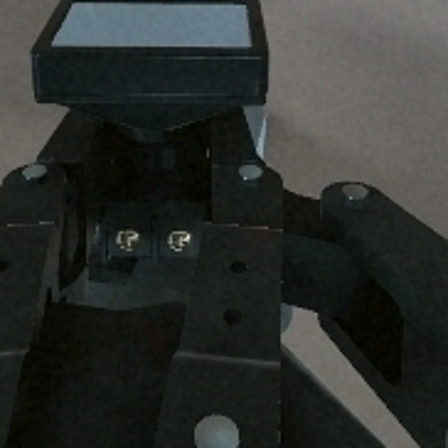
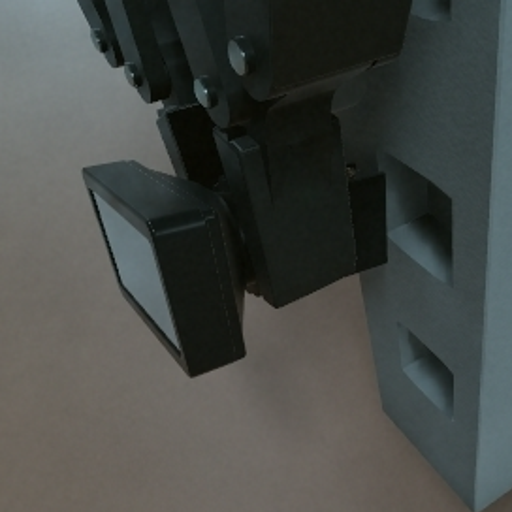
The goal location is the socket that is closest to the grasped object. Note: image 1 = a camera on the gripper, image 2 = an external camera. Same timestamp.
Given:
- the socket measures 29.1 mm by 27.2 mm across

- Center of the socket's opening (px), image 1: (87, 244)
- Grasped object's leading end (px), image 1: (159, 230)
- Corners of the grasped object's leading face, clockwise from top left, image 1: (114, 198), (210, 200), (210, 267), (100, 265)
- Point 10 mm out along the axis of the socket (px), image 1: (90, 207)
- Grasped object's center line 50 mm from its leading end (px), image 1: (155, 55)
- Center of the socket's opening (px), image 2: (414, 219)
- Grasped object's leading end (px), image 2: (356, 207)
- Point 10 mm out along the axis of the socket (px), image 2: (381, 236)
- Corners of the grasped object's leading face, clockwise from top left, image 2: (326, 152), (386, 172), (388, 263), (333, 235)
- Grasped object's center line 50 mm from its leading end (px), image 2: (172, 256)
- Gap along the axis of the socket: 6 mm
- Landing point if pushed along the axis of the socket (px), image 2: (374, 198)
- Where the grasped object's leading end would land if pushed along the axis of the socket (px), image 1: (157, 251)

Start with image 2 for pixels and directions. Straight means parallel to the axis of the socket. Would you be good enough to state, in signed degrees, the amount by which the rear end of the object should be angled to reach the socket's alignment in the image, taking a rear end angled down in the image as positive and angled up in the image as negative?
+9°

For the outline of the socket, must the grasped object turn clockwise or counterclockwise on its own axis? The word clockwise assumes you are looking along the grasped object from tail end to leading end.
Clockwise

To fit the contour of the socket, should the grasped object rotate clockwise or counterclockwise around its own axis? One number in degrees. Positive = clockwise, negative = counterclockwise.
11

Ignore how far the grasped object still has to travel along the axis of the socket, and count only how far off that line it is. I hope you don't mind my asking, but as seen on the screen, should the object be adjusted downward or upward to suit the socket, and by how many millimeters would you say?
Downward, 9 mm

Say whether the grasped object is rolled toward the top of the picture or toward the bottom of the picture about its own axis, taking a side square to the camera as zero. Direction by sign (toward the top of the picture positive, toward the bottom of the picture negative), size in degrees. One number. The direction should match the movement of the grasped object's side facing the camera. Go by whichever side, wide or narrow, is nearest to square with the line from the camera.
-21

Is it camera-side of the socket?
No.

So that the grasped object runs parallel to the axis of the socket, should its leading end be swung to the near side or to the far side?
Near side

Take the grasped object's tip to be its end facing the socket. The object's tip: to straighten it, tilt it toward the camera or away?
Toward, by 10°.

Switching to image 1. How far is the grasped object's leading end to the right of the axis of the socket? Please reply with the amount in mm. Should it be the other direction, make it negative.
18

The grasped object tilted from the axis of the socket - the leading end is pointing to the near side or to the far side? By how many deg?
Far side, 12°

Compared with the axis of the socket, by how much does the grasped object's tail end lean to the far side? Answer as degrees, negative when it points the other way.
-12
